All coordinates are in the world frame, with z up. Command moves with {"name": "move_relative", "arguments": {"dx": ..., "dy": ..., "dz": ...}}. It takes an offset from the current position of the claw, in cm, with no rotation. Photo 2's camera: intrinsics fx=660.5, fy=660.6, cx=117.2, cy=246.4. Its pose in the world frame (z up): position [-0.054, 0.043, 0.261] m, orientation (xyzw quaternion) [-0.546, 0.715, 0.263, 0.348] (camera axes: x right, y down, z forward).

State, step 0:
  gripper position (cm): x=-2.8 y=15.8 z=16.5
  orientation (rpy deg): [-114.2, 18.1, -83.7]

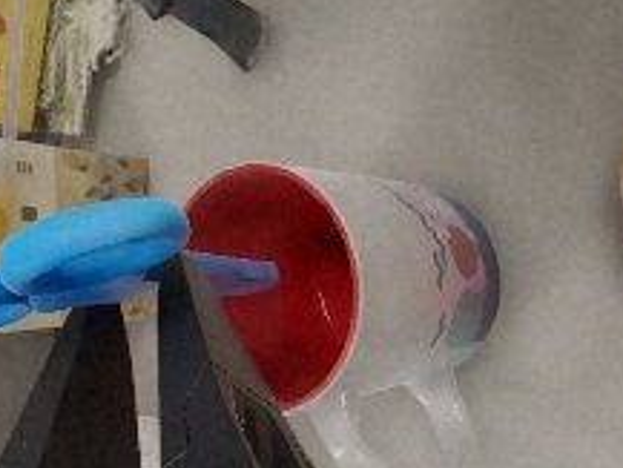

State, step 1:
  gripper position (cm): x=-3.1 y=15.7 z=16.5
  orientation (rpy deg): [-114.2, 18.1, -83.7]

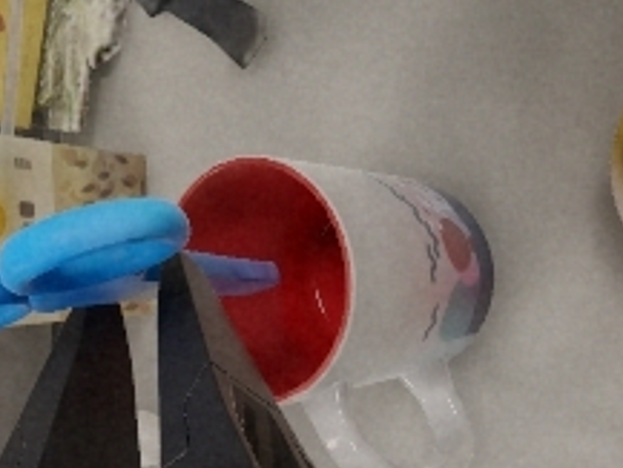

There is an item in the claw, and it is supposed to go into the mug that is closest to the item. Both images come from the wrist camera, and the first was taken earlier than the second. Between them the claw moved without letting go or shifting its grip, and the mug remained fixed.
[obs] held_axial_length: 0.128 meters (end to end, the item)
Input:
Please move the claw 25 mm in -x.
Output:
{"name": "move_relative", "arguments": {"dx": -2.5, "dy": 0.0, "dz": 0.0}}

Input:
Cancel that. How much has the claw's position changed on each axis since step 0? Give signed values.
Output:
x=-0.3 y=-0.1 z=0.0

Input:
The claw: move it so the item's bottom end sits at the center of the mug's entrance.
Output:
{"name": "move_relative", "arguments": {"dx": 0.2, "dy": 1.1, "dz": -0.1}}
